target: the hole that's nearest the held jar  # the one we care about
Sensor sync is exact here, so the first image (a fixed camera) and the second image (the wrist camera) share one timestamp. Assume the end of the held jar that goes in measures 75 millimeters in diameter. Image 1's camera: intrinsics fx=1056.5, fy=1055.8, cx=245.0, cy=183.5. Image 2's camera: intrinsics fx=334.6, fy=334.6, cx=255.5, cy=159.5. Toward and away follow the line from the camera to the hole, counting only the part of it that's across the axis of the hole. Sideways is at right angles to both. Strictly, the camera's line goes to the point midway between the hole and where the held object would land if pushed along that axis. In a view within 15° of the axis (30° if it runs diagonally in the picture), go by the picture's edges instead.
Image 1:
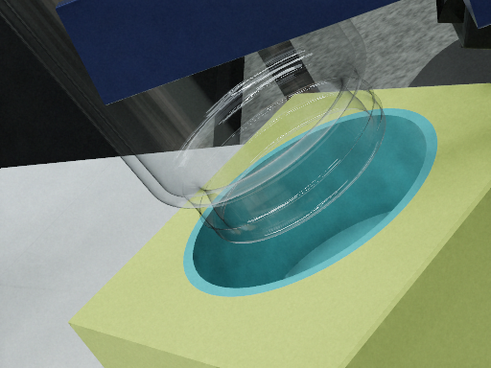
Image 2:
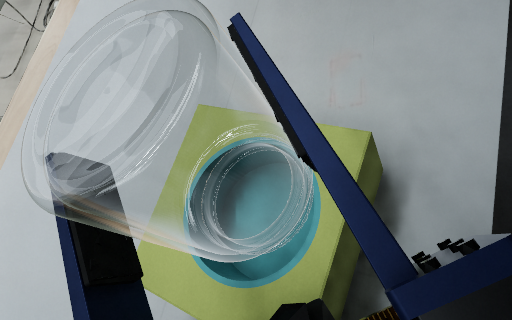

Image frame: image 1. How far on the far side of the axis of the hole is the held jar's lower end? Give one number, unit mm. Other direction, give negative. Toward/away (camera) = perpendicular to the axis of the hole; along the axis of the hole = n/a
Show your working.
Image 1: leading end at (299, 172), hole at (305, 196)
Image 2: leading end at (259, 196), hole at (246, 207)
Let g be the gap along the axis, d the offset away from image 1's camera, and s the offset to the right in image 1
s ≈ 2.3 mm
In image 1 it looks 6.8 mm out along the axis: 0.9 g + 0.44 d = 6.8
In image 2 it looks -7.9 mm across the axis (down is positive): -0.91 d + 0.42 s = -7.9
Solving: g = 2.8 mm, d = 9.7 mm
Final answer: +9.7
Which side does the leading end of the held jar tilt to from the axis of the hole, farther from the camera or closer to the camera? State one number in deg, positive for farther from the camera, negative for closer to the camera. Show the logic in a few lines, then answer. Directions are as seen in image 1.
If it were straight, the held jar would be seen about 65° from end-on
It's seen about 66° from end-on
Its rear end leans 66 - 65 = 1° farther from the camera, so its leading end points closer to the camera
Final answer: -1
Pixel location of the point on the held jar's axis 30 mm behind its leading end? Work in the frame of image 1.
(241, 96)
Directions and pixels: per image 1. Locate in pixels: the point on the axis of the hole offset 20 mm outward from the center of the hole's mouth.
(271, 142)
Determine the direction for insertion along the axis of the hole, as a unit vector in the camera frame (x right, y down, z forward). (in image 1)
[0.50, 0.76, 0.41]
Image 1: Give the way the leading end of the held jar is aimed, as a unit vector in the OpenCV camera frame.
[0.58, 0.72, 0.38]
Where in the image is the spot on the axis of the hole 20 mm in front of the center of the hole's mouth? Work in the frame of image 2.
(228, 198)
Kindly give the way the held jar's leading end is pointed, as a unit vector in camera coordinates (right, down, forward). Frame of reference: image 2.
[0.45, 0.40, 0.80]
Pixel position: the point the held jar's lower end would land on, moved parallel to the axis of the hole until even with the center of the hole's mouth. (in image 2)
(261, 198)
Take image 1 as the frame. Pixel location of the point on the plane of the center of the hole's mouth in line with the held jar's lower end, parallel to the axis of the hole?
(304, 179)
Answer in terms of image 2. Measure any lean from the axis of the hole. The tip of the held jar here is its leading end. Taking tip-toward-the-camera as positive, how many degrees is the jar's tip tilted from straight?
4 degrees
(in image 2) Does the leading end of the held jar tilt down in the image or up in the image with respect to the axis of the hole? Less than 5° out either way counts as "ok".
ok
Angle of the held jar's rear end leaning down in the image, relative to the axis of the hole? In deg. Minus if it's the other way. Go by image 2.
-3
